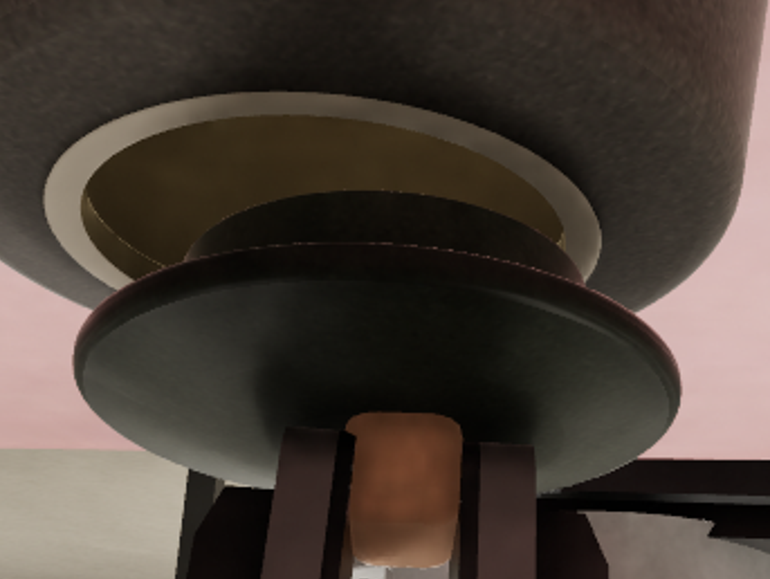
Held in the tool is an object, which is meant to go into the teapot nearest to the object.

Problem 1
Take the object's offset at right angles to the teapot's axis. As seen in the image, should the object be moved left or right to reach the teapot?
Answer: Left
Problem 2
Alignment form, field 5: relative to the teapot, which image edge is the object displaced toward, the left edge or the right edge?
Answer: Right edge
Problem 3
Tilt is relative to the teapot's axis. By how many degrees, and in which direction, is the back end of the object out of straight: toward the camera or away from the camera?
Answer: 2.7°, toward the camera
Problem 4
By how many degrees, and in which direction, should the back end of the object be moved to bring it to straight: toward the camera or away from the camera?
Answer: 2.7°, away from the camera
